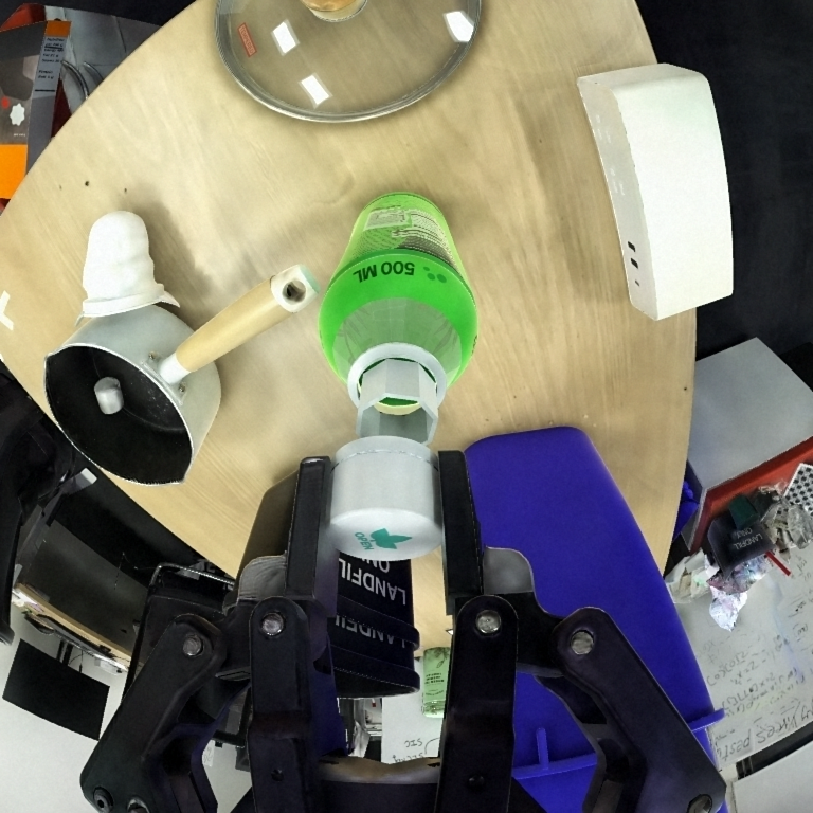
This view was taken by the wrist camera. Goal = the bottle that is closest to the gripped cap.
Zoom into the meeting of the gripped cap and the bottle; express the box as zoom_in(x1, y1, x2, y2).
zoom_in(250, 350, 510, 610)
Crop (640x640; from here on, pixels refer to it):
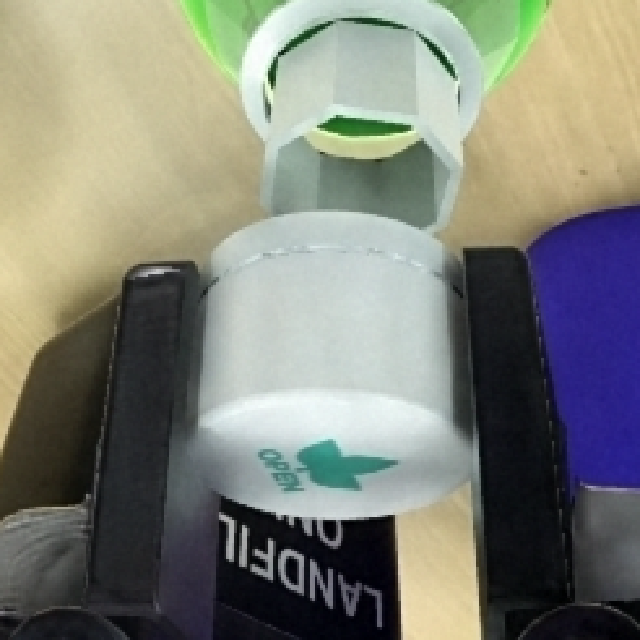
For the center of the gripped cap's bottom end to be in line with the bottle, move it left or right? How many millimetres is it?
2 mm right
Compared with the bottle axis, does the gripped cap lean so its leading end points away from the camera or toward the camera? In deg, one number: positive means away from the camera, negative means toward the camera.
-7.5
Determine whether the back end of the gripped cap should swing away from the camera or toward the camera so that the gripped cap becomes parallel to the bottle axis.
Toward
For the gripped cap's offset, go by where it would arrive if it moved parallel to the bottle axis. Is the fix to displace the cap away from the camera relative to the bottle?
No
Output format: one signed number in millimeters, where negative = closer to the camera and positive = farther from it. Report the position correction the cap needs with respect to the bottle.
-3
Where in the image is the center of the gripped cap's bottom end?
(334, 294)
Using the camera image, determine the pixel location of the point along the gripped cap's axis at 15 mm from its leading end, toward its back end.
(331, 416)
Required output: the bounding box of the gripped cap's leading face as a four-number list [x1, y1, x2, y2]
[199, 209, 470, 362]
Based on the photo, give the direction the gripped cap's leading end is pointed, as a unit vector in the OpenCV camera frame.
[-0.01, -0.73, 0.68]
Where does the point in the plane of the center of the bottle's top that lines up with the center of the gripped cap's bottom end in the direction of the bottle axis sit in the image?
(338, 206)
